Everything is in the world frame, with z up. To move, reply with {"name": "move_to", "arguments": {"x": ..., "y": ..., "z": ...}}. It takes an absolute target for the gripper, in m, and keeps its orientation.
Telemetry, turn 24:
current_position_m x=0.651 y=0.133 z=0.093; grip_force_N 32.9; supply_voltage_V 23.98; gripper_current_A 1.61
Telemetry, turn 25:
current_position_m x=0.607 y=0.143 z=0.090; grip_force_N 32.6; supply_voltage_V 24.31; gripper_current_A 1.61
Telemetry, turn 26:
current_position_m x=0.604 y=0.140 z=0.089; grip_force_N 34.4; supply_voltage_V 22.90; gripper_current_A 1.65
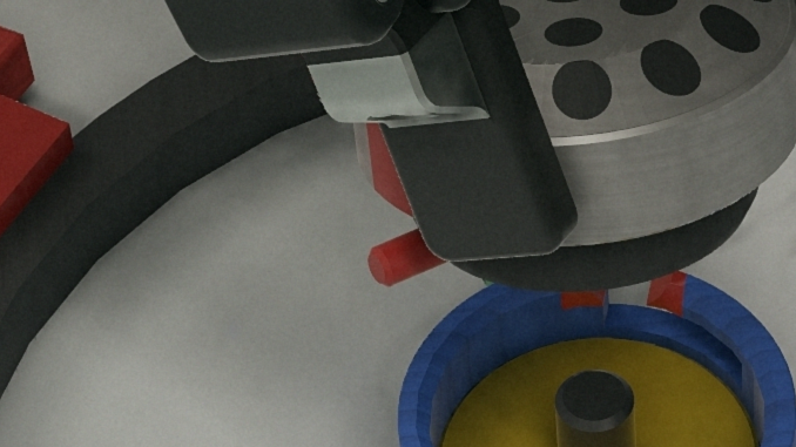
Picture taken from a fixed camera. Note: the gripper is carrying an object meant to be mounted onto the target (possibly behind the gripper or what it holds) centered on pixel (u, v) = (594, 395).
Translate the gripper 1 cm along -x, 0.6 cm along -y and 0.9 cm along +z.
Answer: {"name": "move_to", "arguments": {"x": 0.594, "y": 0.134, "z": 0.098}}
